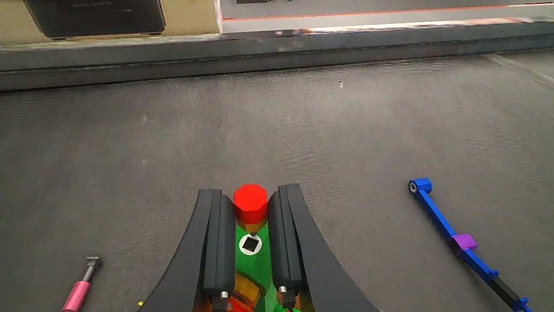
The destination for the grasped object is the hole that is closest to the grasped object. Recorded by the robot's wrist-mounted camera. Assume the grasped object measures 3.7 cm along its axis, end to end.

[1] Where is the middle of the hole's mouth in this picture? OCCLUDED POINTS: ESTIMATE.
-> (250, 244)

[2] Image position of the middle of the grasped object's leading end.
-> (253, 233)

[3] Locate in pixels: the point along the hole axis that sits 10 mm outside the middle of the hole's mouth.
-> (249, 235)

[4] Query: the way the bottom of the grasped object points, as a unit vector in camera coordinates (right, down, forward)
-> [-0.02, 0.70, 0.71]

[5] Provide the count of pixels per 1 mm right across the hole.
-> 1.7

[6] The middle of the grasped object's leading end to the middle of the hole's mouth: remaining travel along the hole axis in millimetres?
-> 1.1 mm

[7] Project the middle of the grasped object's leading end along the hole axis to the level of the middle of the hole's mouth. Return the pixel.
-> (253, 234)

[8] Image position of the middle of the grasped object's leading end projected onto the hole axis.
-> (250, 243)

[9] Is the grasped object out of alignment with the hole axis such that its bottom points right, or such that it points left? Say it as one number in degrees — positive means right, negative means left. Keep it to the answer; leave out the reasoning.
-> -1

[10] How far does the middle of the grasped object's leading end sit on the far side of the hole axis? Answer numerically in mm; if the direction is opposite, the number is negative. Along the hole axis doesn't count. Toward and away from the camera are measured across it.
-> 5.6

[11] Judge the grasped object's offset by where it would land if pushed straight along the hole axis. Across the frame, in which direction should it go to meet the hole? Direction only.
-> left

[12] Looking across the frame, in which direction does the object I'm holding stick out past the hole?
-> To the right.

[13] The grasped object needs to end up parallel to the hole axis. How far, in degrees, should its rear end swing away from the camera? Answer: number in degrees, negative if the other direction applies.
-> 1

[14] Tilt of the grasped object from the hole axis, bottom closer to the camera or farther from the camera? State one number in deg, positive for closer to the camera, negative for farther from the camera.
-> -1
